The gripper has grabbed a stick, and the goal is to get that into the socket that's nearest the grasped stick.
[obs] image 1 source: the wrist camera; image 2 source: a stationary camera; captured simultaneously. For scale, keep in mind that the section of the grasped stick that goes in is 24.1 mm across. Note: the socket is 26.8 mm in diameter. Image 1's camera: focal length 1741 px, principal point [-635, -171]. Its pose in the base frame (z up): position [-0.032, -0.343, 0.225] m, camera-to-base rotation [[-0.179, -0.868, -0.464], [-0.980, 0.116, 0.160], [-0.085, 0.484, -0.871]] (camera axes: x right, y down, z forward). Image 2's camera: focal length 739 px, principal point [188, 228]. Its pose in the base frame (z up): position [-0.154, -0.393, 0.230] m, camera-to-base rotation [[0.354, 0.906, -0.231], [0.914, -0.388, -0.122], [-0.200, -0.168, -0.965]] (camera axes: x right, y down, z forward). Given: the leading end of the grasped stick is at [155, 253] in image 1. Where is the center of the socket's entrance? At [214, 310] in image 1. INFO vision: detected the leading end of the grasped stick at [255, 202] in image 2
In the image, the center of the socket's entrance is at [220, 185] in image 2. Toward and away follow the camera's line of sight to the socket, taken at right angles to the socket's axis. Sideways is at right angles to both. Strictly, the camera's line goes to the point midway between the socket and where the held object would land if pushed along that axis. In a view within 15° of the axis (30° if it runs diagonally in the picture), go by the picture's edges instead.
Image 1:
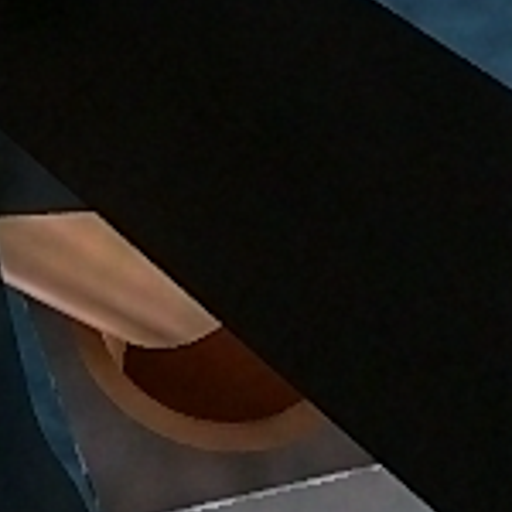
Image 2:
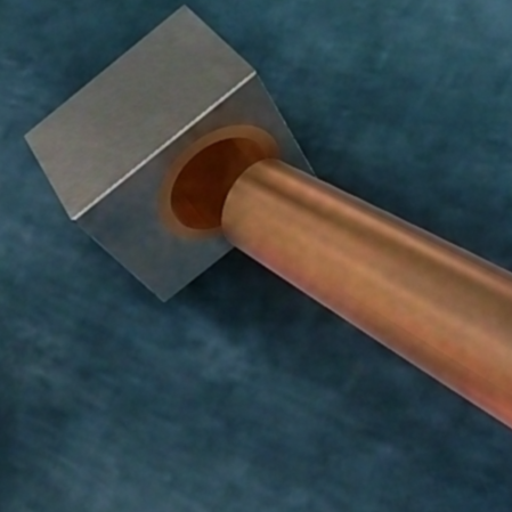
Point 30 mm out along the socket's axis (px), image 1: [195, 230]
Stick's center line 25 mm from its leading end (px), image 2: [334, 247]
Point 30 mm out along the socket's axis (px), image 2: [287, 265]
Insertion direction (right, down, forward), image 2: [-0.44, -0.61, 0.66]
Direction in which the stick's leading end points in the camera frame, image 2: [-0.64, -0.42, 0.64]
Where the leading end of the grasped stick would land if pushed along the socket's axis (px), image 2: [245, 190]
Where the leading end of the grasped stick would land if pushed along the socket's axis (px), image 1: [158, 265]

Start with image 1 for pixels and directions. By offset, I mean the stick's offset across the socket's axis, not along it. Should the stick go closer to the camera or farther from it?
Closer

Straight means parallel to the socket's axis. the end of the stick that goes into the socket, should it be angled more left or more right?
left

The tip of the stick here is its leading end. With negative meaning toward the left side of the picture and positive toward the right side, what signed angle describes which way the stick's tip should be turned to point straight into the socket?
-16°

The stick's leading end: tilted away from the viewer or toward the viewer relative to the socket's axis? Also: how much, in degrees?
Away, 1°

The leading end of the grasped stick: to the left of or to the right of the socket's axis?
Left

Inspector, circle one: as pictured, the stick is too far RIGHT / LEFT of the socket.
Left
